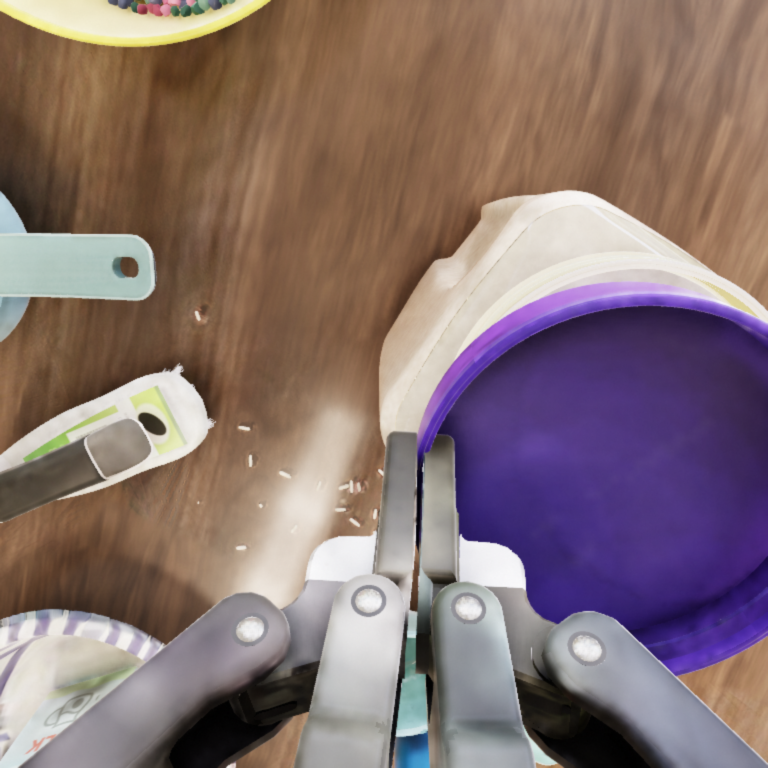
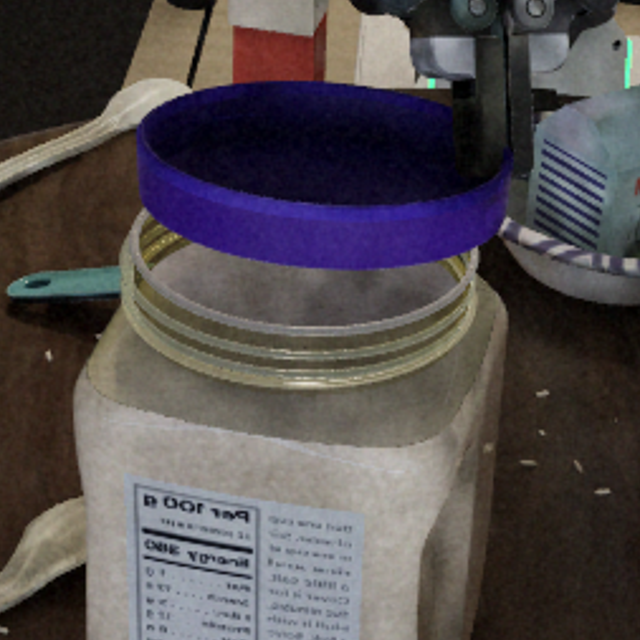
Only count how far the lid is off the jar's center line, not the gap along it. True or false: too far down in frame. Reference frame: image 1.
True
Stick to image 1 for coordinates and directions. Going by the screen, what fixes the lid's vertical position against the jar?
Bring it higher
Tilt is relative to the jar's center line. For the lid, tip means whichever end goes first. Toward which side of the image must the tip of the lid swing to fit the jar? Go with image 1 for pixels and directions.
Left
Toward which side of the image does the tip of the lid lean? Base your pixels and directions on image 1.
Right
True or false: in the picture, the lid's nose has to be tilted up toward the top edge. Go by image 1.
False
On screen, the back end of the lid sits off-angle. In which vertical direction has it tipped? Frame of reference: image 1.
Down
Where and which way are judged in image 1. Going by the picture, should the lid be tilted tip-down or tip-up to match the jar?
tip-down
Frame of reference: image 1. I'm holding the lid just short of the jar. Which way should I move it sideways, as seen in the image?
Right.
